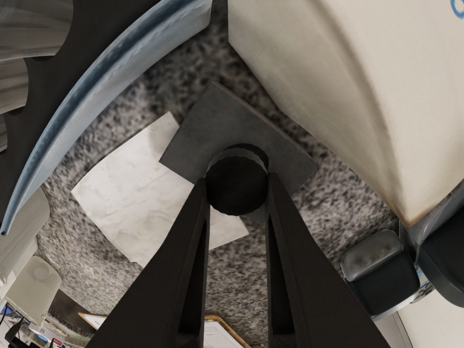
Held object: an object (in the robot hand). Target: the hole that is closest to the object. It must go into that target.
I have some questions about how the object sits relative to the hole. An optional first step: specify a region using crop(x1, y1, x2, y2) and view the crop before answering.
crop(180, 90, 300, 210)
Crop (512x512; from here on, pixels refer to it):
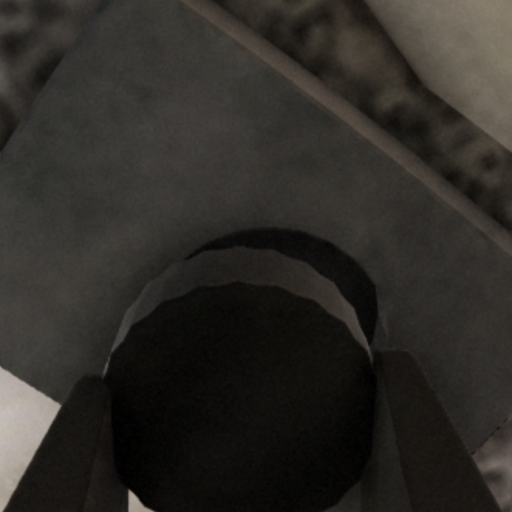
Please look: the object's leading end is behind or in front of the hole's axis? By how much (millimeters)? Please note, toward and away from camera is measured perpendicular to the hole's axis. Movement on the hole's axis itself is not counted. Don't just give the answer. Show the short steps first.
Leading end at (240, 365), hole at (268, 342)
Gap along the axis ≈ 10.9 mm
Pushed straight in, it lands at (240, 321)
Its miss has a component of 22.8 px toward the viewer
Scale that way ≈ 8.05 px/mm
Offset = 22.8 / 8.05 = 2.8 mm
Answer: in front, 2.8 mm
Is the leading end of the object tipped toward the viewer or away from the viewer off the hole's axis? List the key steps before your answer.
Leading end at (240, 365)
10 mm back along its center line: (240, 409)
If it were straight, that would be at (241, 415)
The difference has a component of 6.1 px toward the viewer
At about 9.52 px/mm, that's 6.1 / 9.52 = 0.6 mm
Its tail end leans asin(0.6 / 10) = 3° that way, so its leading end points away from the viewer
Answer: away
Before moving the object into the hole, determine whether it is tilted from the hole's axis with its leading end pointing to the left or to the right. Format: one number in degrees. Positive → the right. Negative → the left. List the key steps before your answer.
Leading end at (240, 365)
10 mm back along its center line: (240, 409)
If it were straight, that would be at (241, 415)
The difference has a component of 0.5 px to the left
At about 10.99 px/mm, that's 0.5 / 10.99 = 0.0 mm
Its tail end leans asin(0.0 / 10) = 0° that way
Answer: 0
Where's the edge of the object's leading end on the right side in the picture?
(367, 359)
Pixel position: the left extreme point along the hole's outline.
(147, 348)
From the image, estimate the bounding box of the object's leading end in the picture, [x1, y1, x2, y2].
[114, 242, 367, 475]
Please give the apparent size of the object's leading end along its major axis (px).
252 px
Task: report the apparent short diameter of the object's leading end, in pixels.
231 px
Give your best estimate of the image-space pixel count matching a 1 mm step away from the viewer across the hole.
8.0
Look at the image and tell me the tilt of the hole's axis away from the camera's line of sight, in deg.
26°
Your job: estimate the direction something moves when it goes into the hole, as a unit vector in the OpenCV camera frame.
[0.01, -0.45, 0.89]
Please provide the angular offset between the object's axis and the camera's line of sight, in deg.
23°
